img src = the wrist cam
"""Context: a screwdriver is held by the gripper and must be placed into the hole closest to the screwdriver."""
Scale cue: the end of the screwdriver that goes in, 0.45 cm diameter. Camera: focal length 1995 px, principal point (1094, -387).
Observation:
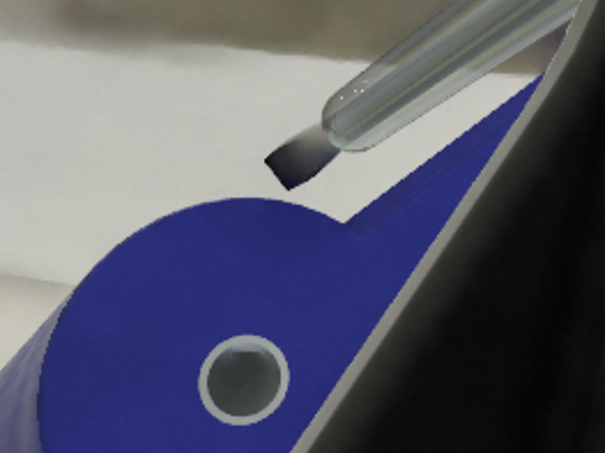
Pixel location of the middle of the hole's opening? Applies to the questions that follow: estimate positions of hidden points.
(244, 379)

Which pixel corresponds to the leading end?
(278, 173)

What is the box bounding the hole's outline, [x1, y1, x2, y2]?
[207, 342, 280, 416]

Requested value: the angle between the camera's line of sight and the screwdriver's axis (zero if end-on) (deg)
22°

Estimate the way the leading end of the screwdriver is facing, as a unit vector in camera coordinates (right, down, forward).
[-0.61, 0.43, 0.67]

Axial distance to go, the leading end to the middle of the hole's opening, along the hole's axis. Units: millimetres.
20.0 mm

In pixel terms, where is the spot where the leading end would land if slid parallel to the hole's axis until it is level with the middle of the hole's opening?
(196, 255)

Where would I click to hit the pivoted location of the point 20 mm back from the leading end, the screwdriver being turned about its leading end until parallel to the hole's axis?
(376, 75)

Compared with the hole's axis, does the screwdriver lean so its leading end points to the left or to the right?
Left

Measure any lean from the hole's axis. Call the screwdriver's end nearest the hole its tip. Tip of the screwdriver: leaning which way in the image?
Left

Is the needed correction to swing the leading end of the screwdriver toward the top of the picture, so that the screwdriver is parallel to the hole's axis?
No

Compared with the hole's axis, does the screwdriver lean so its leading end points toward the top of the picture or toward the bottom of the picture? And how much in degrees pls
Up, 4°

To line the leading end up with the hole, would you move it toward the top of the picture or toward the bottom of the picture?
Down

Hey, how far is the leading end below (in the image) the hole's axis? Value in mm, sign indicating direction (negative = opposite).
-8.3

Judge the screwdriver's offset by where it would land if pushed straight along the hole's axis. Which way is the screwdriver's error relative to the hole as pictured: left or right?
Left
